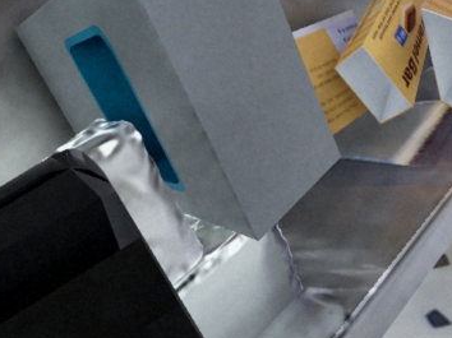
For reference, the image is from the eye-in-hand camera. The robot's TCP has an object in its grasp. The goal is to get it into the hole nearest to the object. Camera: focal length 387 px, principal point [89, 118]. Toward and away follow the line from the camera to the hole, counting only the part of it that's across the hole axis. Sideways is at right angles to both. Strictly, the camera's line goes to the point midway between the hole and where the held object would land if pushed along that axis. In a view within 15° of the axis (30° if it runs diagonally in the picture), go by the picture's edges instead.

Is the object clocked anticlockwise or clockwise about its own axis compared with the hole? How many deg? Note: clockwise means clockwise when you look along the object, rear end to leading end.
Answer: 1 degree clockwise

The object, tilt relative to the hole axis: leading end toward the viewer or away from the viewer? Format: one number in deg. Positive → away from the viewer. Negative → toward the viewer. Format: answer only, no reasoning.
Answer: -2

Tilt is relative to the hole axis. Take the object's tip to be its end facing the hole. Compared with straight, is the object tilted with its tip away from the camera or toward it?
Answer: It's tilted with its tip toward the camera.

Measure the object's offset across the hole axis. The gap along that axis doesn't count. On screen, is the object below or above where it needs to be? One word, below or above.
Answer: below

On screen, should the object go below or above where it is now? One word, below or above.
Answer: above

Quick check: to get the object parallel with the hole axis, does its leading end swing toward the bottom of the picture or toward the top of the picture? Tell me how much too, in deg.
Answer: 0 degrees

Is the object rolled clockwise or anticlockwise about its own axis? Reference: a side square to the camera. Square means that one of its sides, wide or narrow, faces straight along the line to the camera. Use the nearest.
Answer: clockwise
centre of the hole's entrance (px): [122, 113]
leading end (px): [155, 181]
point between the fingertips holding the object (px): [43, 265]
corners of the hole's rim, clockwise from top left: [67, 47], [101, 32], [182, 186], [137, 174]
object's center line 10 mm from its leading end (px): [134, 199]
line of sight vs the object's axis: 70 degrees
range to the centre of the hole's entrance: 13.9 cm

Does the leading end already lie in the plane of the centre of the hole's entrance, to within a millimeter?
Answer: no
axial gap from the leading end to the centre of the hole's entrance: 5.0 mm
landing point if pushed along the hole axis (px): [165, 173]
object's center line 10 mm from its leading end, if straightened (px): [134, 198]
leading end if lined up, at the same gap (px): [111, 121]
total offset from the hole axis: 26.1 mm
